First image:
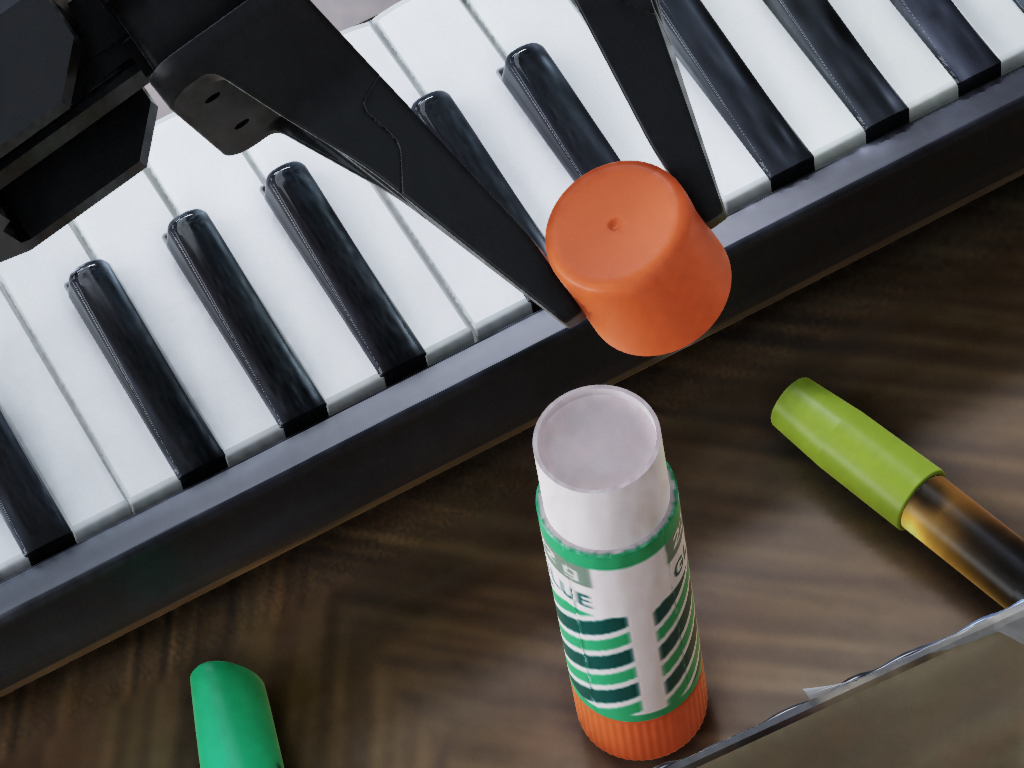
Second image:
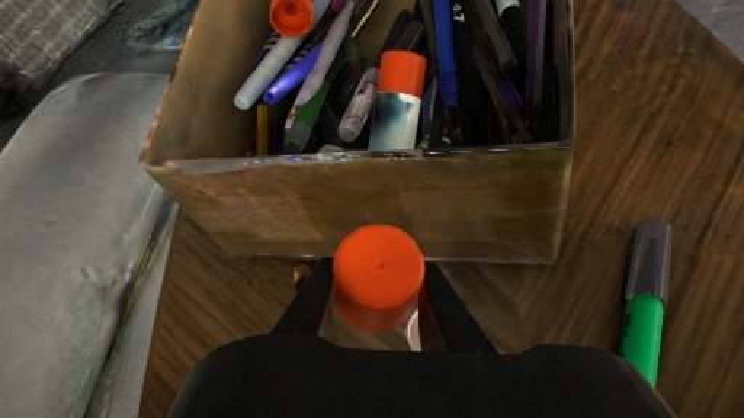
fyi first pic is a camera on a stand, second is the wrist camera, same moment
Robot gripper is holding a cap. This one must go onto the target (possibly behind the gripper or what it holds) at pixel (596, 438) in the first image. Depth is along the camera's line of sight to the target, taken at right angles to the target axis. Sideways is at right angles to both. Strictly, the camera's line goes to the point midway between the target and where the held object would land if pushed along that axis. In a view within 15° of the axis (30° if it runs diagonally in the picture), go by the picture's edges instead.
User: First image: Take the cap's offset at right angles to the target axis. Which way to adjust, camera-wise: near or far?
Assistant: Near.

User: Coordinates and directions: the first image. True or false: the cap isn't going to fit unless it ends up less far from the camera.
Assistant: True

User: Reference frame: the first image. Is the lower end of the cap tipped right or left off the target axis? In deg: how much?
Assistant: right, 15°

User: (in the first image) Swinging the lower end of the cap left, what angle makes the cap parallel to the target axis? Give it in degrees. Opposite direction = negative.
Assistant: +15

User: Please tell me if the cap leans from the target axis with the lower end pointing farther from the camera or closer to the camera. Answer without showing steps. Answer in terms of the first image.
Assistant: farther

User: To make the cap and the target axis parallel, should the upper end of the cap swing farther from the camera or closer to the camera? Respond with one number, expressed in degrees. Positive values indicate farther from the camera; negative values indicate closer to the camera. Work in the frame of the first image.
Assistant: +4
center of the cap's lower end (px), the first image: [659, 288]
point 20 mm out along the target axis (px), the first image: [586, 376]
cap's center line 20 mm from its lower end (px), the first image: [620, 233]
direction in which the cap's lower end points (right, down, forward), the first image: [0.35, 0.44, 0.83]
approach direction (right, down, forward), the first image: [0.11, 0.55, 0.83]
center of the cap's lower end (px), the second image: [375, 291]
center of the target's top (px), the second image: [437, 330]
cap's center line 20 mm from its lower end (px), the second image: [378, 268]
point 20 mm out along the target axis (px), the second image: [430, 312]
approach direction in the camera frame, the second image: [0.21, 0.48, 0.85]
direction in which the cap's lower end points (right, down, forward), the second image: [-0.05, 0.46, 0.89]
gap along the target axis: 37.1 mm
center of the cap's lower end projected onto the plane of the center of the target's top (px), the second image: [396, 327]
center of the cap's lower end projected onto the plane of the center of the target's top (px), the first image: [676, 408]

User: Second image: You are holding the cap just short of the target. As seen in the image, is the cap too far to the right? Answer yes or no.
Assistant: No

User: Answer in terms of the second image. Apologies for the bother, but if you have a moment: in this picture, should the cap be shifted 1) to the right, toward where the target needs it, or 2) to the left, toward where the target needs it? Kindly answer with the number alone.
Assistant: 1
